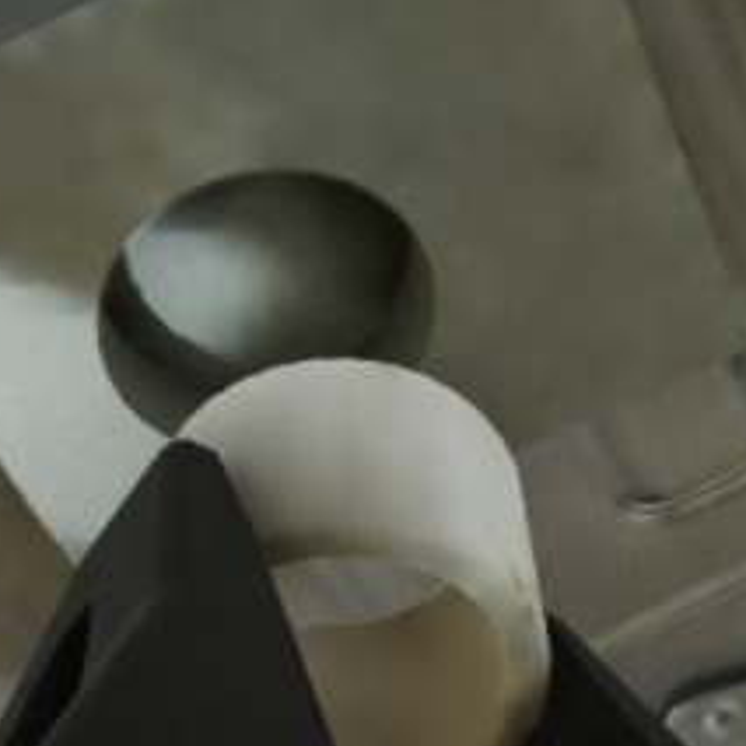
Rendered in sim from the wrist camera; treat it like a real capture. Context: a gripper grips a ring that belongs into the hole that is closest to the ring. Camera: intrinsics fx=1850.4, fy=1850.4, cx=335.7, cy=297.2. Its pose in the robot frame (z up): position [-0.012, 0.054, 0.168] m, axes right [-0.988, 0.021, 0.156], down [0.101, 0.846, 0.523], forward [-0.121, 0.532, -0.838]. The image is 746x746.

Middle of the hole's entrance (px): x=268, y=320
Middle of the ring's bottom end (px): x=335, y=506
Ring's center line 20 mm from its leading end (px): x=343, y=686
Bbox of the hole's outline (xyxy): [97, 169, 435, 457]
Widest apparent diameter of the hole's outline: 341 px
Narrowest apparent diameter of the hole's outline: 284 px
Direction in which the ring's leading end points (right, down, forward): [-0.03, -0.54, 0.84]
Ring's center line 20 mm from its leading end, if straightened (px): x=379, y=682
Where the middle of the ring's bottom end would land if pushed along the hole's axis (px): x=288, y=320

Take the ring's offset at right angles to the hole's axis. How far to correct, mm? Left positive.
2 mm

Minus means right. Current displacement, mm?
-2 mm

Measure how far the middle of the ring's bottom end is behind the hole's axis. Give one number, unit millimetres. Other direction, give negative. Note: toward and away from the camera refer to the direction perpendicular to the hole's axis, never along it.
0

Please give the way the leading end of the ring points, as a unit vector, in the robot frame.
[-0.13, -0.01, -0.99]

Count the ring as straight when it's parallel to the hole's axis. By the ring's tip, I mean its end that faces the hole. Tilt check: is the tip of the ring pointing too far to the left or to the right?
right

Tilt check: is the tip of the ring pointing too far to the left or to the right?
right

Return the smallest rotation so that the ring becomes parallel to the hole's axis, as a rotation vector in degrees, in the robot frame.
[1, -7, 0]

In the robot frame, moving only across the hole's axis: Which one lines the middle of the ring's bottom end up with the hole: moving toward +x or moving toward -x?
+x
